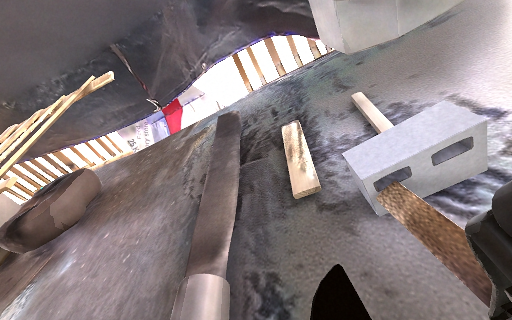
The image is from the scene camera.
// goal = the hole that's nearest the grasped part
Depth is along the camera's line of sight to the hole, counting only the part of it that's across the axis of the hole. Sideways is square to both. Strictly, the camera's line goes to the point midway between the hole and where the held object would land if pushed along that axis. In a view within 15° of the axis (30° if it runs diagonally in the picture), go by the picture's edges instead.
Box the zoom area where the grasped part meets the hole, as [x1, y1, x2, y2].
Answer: [342, 150, 512, 320]
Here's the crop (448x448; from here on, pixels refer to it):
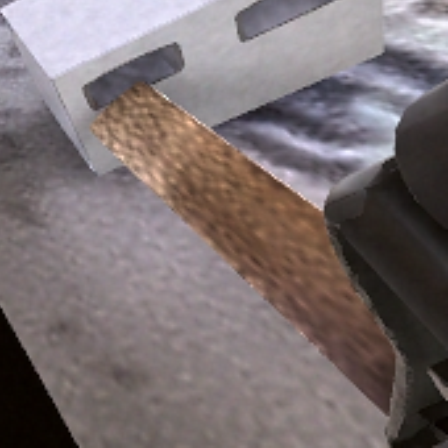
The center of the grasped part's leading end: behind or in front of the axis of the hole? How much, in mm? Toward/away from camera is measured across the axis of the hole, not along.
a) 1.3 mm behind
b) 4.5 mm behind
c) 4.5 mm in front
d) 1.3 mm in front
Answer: b
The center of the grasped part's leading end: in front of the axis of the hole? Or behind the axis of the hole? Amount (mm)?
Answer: behind, 4.5 mm
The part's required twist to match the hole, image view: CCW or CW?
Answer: CW
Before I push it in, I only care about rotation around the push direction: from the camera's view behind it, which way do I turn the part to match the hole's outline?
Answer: Clockwise
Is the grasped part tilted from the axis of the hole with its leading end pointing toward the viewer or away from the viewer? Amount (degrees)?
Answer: away, 2°
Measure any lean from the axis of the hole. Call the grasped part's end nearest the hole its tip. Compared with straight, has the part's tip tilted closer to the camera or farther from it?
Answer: Farther from the camera.
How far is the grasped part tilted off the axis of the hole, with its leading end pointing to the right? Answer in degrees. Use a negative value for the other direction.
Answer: -8
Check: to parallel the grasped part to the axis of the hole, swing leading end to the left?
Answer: no
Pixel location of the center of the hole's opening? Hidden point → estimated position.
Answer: [132, 76]
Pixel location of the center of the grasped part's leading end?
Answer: [119, 109]
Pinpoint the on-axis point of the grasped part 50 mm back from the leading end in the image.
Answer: [357, 307]
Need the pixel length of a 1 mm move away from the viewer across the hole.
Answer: 3.1
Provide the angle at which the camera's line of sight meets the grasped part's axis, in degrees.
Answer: 52°
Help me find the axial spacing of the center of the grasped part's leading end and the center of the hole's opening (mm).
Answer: 1.6 mm
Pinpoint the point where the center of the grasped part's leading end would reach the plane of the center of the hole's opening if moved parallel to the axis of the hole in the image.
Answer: [115, 104]
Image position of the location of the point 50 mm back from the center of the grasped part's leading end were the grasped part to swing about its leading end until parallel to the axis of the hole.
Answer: [311, 337]
